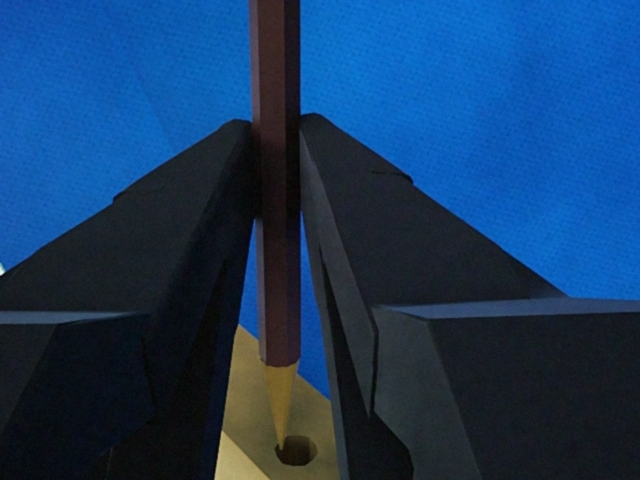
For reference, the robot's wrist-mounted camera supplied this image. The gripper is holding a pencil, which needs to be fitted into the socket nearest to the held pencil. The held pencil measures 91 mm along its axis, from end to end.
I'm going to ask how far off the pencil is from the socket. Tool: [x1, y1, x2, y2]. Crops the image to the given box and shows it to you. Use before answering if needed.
[170, 260, 390, 480]
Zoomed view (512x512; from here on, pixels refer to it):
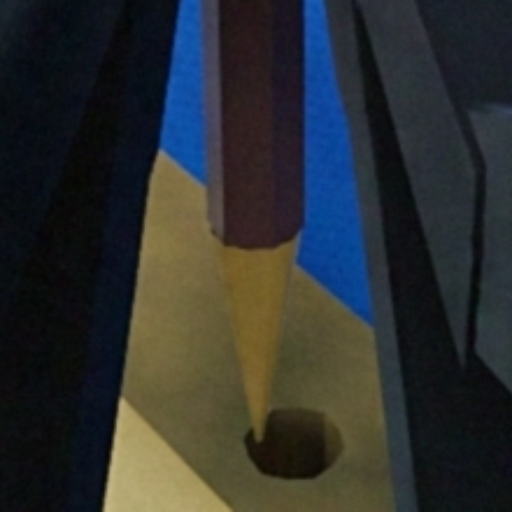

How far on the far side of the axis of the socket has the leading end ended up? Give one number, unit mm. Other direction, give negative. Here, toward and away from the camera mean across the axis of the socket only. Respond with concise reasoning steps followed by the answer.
Leading end at [259, 439], socket at [293, 442]
Gap along the axis ≈ 2.9 mm
Pushed straight in, it lands at [259, 465]
Its miss has a component of 21.5 px toward the camera
Scale that way ≈ 9.49 px/mm
Offset = 21.5 / 9.49 = 2.3 mm
So: -2.3

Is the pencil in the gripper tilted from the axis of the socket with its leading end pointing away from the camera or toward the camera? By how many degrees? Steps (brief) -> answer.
If it were straight, the pencil would be seen about 44° from end-on
It's seen about 49° from end-on
Its back end leans 49 - 44 = 5° away from the camera, so its leading end points toward the camera
So: toward, 5 degrees

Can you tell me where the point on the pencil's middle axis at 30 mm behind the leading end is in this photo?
[253, 104]

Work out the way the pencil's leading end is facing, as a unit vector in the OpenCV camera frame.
[-0.01, 0.90, 0.43]

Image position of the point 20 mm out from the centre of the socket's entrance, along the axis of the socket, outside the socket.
[291, 247]

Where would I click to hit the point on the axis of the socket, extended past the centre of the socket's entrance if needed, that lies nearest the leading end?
[293, 416]

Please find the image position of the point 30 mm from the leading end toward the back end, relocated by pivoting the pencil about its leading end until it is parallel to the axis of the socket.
[251, 125]
